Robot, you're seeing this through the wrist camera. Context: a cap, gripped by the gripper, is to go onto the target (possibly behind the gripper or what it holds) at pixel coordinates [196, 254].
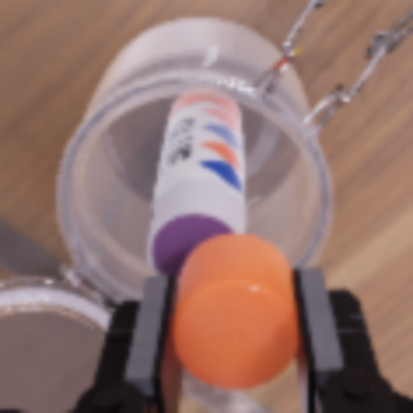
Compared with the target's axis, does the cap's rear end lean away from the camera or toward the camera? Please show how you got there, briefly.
Leading end at [236, 285]
20 mm back along its center line: [236, 327]
If it were straight, that would be at [237, 335]
The difference has a component of 7.8 px toward the camera
At about 3.75 px/mm, that's 7.8 / 3.75 = 2.1 mm
Its rear end leans asin(2.1 / 20) = 6° that way, so its leading end points away from the camera
Answer: Toward

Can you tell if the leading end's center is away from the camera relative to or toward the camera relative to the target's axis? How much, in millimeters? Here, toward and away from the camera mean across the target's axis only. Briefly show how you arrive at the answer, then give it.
Leading end at [236, 285], target at [196, 254]
Gap along the axis ≈ 13.9 mm
Pushed straight on, it lands at [235, 255]
Its miss has a component of 0.3 px away from the camera
Scale that way ≈ 3.36 px/mm
Offset = 0.3 / 3.36 = 0.1 mm
Answer: 0.1 mm away

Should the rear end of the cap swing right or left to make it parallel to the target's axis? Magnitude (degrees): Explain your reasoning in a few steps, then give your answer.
Leading end at [236, 285]
20 mm back along its center line: [236, 327]
If it were straight, that would be at [237, 335]
The difference has a component of 1.6 px left
At about 4.64 px/mm, that's 1.6 / 4.64 = 0.3 mm
Its rear end leans asin(0.3 / 20) = 1° that way, so its leading end points right
Answer: 1 deg right

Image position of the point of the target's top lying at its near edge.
[196, 210]

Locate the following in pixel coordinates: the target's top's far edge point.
[195, 295]

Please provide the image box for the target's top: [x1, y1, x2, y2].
[147, 211, 244, 294]

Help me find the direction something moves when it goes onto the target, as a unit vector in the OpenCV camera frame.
[-0.01, -0.50, 0.87]

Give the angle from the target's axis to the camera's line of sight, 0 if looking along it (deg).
31

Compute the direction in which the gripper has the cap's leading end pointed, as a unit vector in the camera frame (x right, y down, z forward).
[0.01, -0.41, 0.91]
